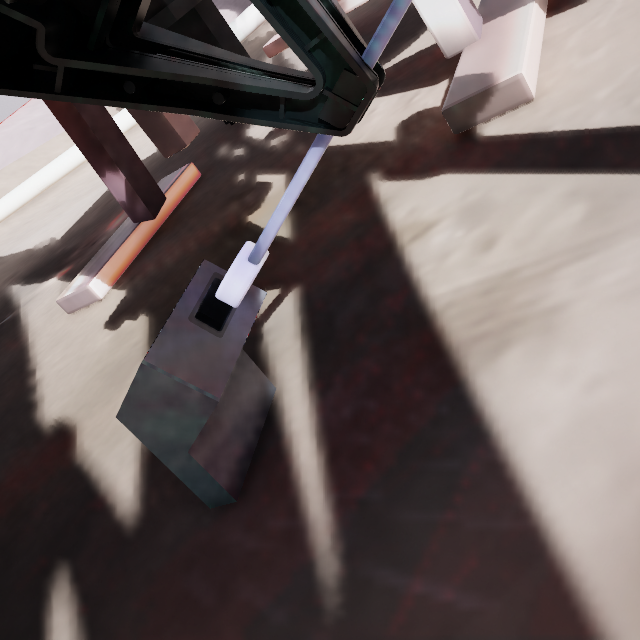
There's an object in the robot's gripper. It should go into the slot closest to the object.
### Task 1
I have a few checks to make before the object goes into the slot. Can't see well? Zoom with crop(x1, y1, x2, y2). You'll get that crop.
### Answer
crop(140, 120, 440, 420)
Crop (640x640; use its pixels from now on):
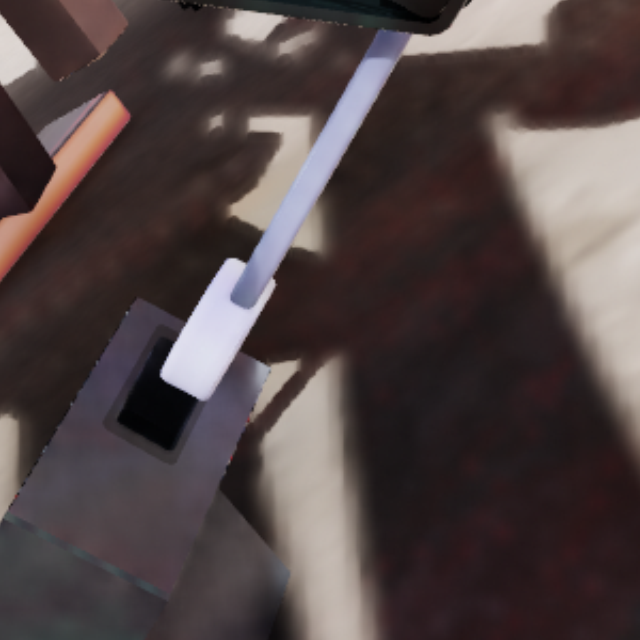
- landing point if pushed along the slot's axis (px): (179, 398)
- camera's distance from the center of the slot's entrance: 19.6 cm

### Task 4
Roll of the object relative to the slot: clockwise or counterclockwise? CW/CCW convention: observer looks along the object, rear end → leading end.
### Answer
clockwise

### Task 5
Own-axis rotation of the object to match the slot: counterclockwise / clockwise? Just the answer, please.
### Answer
counterclockwise
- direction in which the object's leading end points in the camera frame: [-0.48, 0.70, 0.53]
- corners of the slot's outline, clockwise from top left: (160, 334), (216, 364), (172, 452), (111, 421)

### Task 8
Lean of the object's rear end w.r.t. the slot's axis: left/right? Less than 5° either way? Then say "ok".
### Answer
ok
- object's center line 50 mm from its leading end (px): (372, 58)
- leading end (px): (188, 380)
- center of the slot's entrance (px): (166, 391)

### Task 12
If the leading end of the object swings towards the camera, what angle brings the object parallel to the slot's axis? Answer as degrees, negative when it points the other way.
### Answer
-7
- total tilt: 7°
